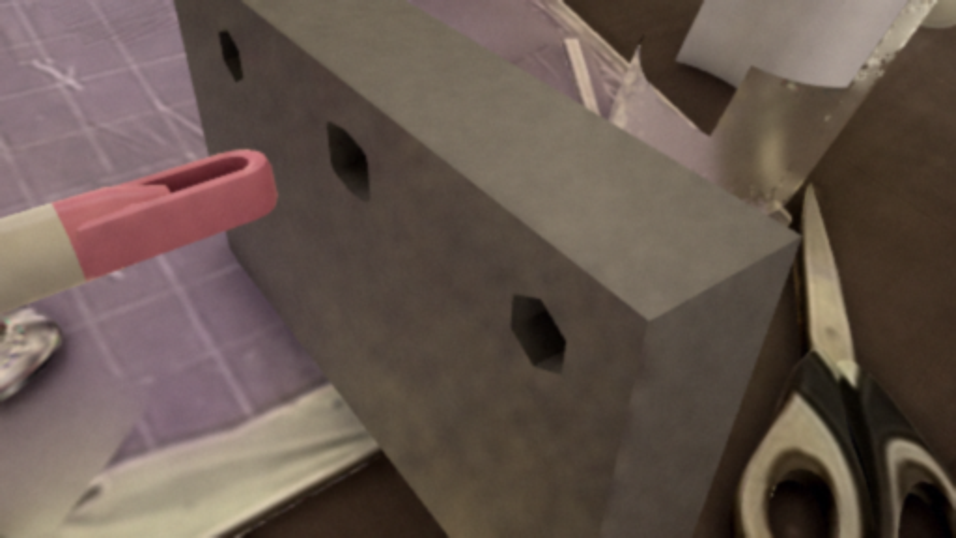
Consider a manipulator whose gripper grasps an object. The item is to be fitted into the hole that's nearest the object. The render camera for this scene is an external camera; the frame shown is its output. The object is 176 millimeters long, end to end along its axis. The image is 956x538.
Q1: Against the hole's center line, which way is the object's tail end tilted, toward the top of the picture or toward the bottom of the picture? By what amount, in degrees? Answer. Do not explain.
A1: 0°
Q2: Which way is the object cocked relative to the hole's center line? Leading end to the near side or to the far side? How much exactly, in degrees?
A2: 0°
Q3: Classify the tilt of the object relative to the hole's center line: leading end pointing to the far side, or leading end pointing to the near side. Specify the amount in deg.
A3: 0°
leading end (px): (271, 175)
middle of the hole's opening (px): (348, 162)
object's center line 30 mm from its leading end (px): (88, 236)
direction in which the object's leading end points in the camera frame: [0.80, -0.37, 0.47]
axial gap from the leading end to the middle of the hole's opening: 14 mm
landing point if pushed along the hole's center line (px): (345, 150)
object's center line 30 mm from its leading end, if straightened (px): (88, 235)
